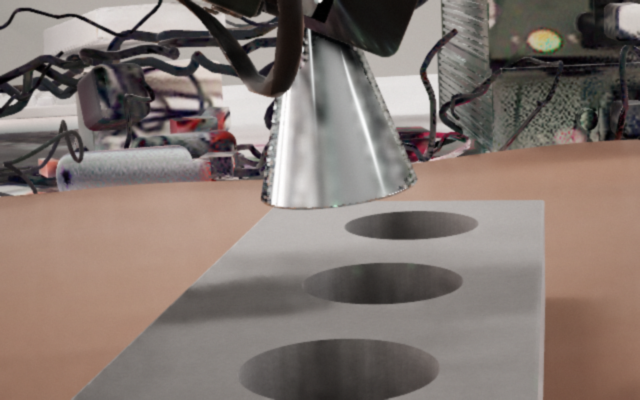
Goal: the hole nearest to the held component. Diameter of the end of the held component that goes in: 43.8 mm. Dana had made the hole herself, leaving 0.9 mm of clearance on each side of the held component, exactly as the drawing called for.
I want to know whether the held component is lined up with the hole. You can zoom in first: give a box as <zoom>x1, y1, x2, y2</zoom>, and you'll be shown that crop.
<zoom>150, 0, 510, 360</zoom>
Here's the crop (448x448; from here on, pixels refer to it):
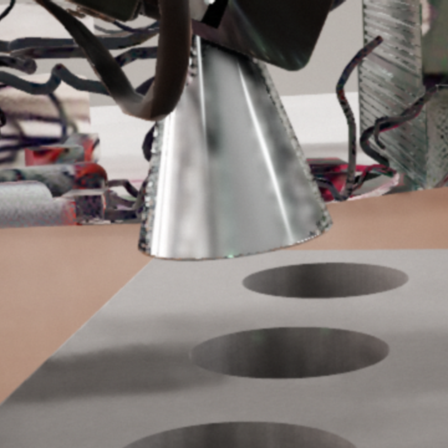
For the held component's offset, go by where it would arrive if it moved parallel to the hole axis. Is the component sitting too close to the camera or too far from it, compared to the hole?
Too close
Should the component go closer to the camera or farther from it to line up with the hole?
Farther
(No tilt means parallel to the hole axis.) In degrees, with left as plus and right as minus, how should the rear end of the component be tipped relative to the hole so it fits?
-5.1°
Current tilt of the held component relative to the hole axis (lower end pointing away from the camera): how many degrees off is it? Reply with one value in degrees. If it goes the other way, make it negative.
1.9
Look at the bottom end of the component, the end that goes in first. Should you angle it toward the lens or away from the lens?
toward
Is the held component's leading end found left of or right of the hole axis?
Left
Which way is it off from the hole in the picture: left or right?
Left
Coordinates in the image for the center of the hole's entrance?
(289, 351)
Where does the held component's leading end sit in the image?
(235, 235)
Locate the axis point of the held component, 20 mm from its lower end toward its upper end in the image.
(223, 147)
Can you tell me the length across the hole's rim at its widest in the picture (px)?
201
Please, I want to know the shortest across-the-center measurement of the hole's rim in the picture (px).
52
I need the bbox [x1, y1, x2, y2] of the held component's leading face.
[138, 212, 332, 261]
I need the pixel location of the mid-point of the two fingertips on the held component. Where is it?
(296, 24)
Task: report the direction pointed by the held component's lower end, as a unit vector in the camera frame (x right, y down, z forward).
[0.13, 0.97, 0.22]
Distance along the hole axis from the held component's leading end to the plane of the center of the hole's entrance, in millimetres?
27.7 mm
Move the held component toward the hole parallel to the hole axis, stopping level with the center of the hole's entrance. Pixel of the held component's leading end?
(240, 355)
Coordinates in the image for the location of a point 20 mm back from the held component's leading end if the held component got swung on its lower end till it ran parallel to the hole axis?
(231, 146)
